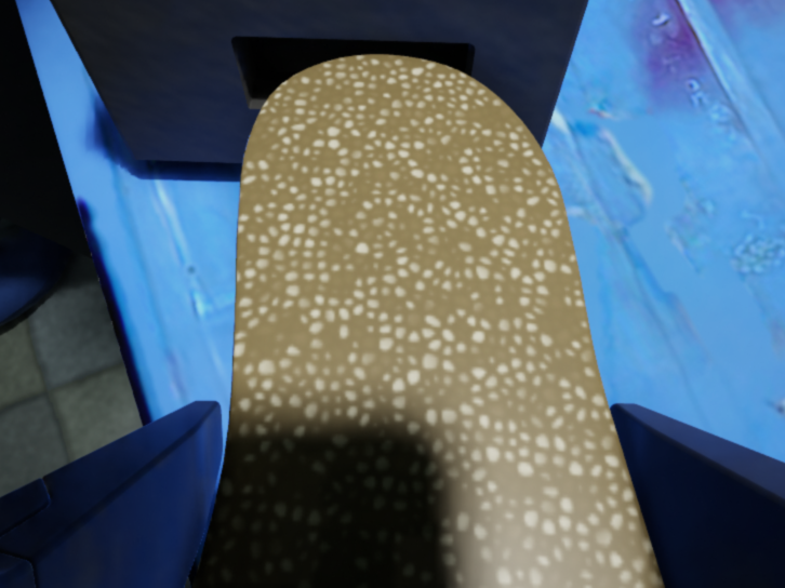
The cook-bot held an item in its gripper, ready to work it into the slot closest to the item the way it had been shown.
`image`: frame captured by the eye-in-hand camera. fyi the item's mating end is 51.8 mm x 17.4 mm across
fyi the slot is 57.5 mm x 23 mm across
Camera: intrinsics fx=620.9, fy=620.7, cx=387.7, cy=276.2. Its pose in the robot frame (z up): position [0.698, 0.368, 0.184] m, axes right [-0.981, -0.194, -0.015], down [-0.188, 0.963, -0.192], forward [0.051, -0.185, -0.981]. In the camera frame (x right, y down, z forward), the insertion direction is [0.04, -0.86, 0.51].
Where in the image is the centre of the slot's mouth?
[354, 78]
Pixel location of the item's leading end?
[388, 81]
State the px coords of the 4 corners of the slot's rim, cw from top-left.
[229, 36], [476, 43], [465, 116], [248, 109]
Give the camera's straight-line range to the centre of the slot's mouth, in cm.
16.2 cm
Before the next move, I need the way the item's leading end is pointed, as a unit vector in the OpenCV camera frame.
[0.02, -0.86, 0.51]
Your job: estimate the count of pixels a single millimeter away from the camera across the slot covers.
3.1
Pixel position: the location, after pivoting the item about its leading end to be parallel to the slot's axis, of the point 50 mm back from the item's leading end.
[378, 255]
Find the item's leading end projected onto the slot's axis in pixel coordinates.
[353, 87]
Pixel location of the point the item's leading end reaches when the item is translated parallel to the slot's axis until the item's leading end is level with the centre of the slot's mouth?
[389, 72]
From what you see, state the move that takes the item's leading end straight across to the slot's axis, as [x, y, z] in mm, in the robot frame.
[8.4, 2.1, -2.1]
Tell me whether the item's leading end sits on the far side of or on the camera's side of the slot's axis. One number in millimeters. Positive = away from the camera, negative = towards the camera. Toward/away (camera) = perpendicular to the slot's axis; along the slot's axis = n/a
-2.9
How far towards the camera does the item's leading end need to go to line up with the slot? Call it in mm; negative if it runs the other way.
-2.9
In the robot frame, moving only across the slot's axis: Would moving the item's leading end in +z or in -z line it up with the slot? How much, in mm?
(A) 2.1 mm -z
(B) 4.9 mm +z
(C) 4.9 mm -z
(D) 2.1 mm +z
A
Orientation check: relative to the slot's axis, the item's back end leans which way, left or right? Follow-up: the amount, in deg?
Right, 1°
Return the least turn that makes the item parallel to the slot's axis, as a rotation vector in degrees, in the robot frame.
[0, 0, -1]
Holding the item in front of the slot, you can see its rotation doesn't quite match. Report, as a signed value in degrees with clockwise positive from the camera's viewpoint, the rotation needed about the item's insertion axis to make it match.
-3 degrees
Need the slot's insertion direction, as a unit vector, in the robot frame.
[0.15, -0.93, -0.33]
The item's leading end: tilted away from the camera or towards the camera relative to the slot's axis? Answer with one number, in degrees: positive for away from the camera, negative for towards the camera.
0
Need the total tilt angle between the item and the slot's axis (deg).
1°
